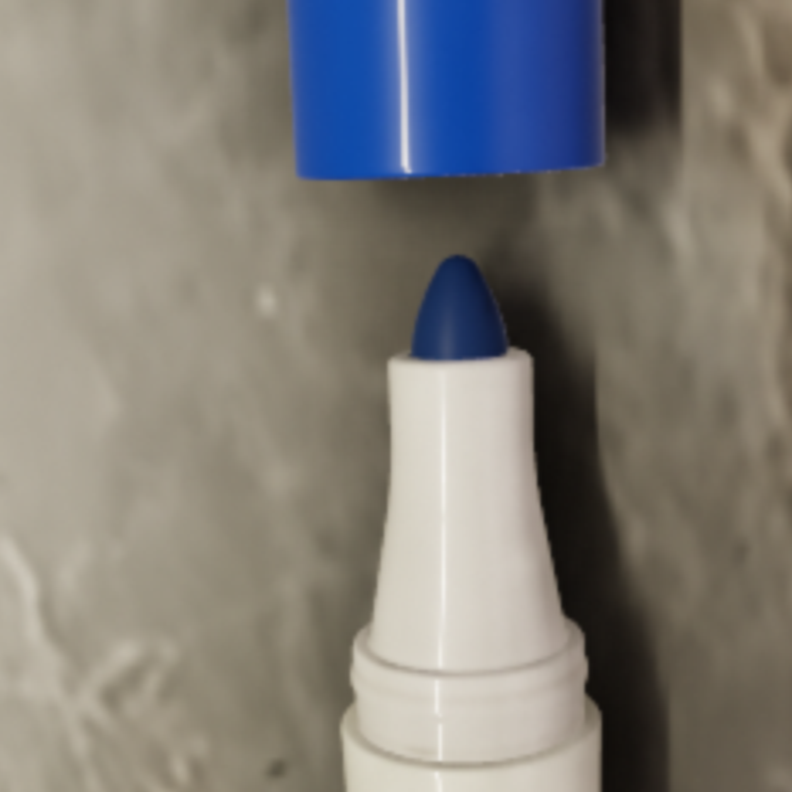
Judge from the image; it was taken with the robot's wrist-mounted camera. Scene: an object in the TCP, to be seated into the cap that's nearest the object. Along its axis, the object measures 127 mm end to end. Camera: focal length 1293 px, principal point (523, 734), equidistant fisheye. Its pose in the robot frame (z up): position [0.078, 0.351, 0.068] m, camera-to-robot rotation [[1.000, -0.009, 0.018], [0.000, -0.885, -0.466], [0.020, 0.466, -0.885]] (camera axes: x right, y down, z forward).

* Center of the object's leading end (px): (457, 254)
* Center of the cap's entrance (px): (450, 168)
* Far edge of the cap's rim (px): (450, 162)
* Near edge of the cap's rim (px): (450, 175)
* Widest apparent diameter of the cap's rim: 267 px
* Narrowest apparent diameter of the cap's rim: 13 px
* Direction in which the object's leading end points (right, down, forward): [-0.01, -0.91, -0.41]
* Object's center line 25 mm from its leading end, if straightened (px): (477, 723)
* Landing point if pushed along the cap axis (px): (453, 166)

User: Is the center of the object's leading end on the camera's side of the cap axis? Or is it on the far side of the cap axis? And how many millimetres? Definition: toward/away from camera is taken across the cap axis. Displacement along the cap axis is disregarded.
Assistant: Hard to tell from this view: somewhere between 11.0 mm to the camera's side and 4.0 mm to the far side. I'd look again from closer, or from another side.

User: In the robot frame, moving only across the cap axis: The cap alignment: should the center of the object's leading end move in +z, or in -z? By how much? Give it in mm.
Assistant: Hard to tell from this view: somewhere between 3.0 mm -z and 9.0 mm +z. I'd look again from closer, or from another side.

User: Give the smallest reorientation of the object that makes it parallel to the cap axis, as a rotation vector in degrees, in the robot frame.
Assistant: [4, 0, 1]

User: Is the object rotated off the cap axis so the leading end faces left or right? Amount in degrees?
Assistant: Right, 1°

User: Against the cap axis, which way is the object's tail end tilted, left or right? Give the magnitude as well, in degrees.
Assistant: Left, 1°

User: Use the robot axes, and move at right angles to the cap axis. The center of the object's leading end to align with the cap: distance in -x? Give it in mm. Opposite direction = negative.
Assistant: 0.1

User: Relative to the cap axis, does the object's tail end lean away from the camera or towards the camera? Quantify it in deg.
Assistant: Towards, 4°

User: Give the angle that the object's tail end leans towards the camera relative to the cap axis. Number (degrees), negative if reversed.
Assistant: 4

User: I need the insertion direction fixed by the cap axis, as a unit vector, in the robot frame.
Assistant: [-0.03, 1.00, 0.00]
